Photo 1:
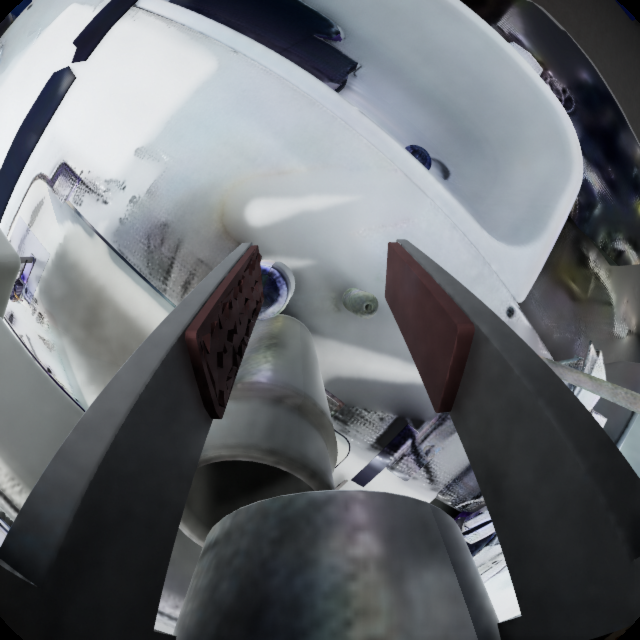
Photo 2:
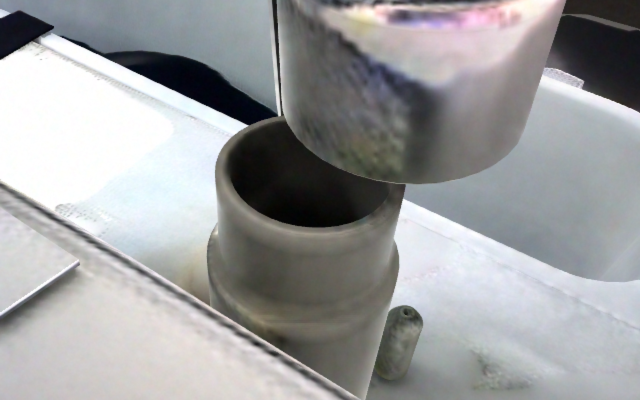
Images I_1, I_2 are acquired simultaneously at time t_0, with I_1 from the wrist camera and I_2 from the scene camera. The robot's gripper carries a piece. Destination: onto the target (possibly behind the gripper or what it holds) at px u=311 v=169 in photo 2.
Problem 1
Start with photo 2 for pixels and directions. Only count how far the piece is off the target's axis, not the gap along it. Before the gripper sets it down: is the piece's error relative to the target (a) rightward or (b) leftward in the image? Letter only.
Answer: a

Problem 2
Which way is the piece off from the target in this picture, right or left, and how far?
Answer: Right, 22 mm

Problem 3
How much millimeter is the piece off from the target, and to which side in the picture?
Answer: 22 mm to the right

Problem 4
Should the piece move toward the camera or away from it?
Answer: toward

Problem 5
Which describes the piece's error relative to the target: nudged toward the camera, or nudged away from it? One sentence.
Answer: It's nudged away from the camera.

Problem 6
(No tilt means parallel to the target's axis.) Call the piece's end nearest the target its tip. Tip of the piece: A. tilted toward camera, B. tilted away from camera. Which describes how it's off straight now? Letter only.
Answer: B

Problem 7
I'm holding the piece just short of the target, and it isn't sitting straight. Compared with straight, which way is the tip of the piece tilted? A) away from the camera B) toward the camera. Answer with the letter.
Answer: A

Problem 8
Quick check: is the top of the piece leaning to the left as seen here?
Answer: Yes.
